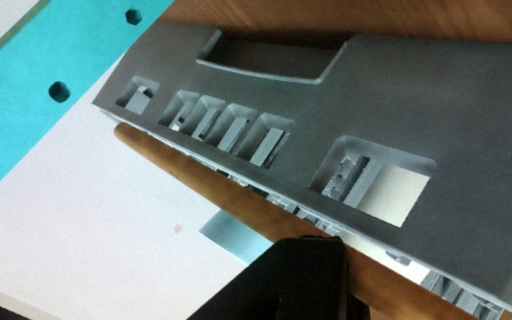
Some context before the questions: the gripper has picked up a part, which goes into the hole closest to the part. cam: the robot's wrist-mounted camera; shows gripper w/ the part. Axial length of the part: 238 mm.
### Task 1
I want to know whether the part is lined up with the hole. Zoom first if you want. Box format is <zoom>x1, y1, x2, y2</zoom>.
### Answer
<zoom>10, 40, 170, 200</zoom>
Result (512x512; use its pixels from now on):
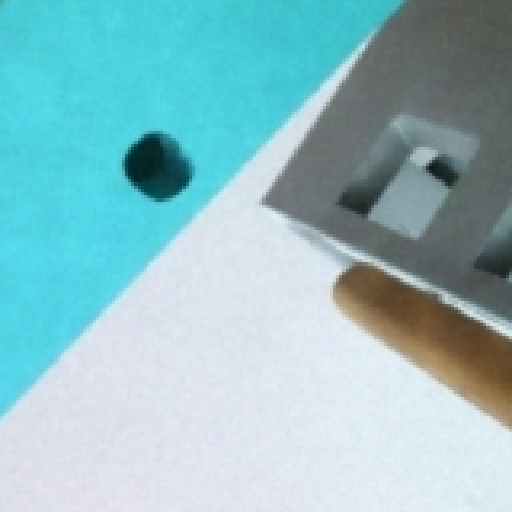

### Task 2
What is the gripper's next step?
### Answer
Move the part 0.0021 m left and 0.0045 m up in the image. Then slide it straight in.
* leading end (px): (360, 292)
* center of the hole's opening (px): (159, 166)
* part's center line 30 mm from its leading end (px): (454, 349)
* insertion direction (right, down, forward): [-0.52, -0.21, 0.82]
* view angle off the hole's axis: 13.9 deg
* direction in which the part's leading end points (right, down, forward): [-0.51, -0.23, 0.83]
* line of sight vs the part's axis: 21.0 deg
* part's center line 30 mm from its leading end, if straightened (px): (457, 343)
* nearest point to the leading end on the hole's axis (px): (340, 255)
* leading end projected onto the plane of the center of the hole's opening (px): (175, 194)
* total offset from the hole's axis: 0.0050 m
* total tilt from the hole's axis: 1.3 deg
